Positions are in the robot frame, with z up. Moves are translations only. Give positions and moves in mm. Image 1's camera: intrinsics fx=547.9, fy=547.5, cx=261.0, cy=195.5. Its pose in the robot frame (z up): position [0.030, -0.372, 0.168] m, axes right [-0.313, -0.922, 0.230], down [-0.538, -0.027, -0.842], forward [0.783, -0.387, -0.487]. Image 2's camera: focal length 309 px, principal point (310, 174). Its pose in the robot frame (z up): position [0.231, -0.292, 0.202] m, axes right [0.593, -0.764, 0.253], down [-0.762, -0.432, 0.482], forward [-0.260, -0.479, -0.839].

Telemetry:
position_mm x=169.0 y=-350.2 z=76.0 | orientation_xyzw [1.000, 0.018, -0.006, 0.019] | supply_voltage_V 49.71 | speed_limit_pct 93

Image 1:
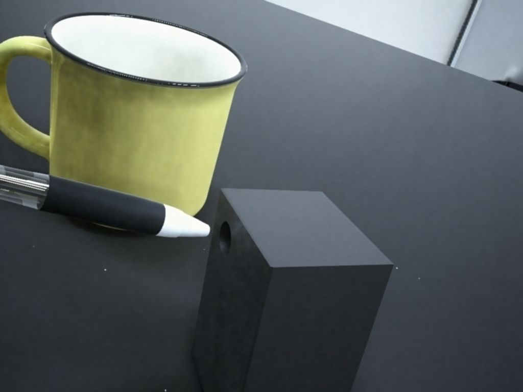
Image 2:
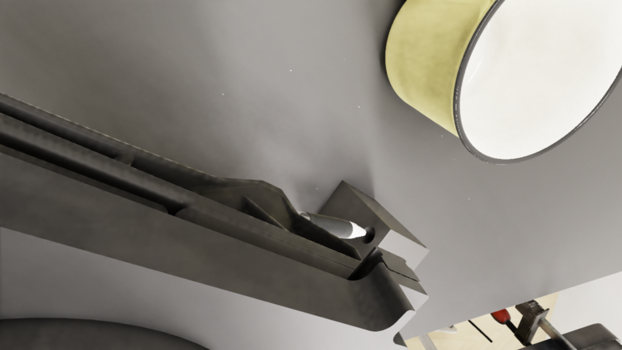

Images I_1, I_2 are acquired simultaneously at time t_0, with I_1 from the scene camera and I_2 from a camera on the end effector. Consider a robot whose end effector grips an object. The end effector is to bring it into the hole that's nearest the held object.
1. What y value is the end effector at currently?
-350.2 mm

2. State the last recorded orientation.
[1.000, 0.018, -0.006, 0.019]

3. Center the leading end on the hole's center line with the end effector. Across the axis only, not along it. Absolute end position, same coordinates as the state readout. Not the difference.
x=167.9 y=-350.2 z=73.5

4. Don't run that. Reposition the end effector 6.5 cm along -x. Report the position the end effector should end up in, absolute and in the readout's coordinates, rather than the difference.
x=104.0 y=-350.2 z=76.0
